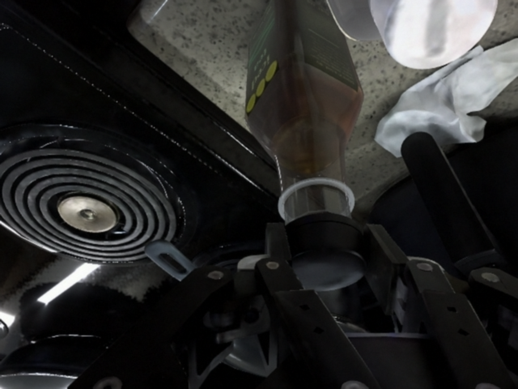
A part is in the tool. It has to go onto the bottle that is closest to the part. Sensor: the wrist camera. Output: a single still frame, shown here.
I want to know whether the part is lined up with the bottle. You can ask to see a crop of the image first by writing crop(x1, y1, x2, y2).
crop(250, 180, 380, 310)
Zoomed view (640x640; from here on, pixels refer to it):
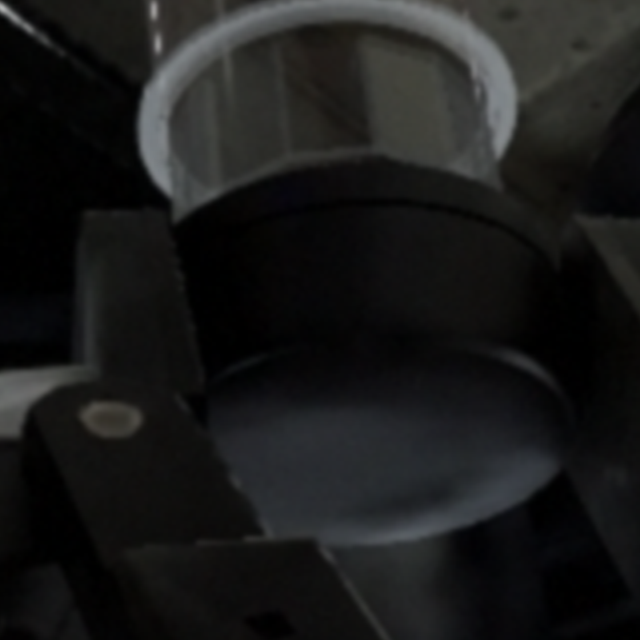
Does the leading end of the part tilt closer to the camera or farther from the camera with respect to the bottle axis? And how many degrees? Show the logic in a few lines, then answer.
Leading end at [341, 282]
10 mm back along its center line: [354, 374]
If it were straight, that would be at [353, 373]
The difference has a component of 1.6 px farther from the camera
At about 6.13 px/mm, that's 1.6 / 6.13 = 0.3 mm
Its tail end leans asin(0.3 / 10) = 2° that way, so its leading end points closer to the camera
=> 2 deg closer
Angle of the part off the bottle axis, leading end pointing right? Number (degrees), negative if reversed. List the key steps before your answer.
Leading end at [341, 282]
10 mm back along its center line: [354, 374]
If it were straight, that would be at [353, 373]
The difference has a component of 0.7 px right
At about 11.3 px/mm, that's 0.7 / 11.3 = 0.1 mm
Its tail end leans asin(0.1 / 10) = 1° that way, so its leading end points left
=> -1
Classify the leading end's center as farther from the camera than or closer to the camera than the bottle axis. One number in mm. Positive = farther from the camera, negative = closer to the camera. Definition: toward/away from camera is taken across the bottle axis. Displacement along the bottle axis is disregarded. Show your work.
Leading end at [341, 282], bottle at [340, 251]
Gap along the axis ≈ 8.5 mm
Pushed straight on, it lands at [332, 211]
Its miss has a component of 40.8 px closer to the camera
Scale that way ≈ 6.2 px/mm
Offset = 40.8 / 6.2 = 6.6 mm
=> -6.6
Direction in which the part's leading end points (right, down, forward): [-0.01, -0.75, 0.66]
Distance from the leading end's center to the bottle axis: 6.6 mm
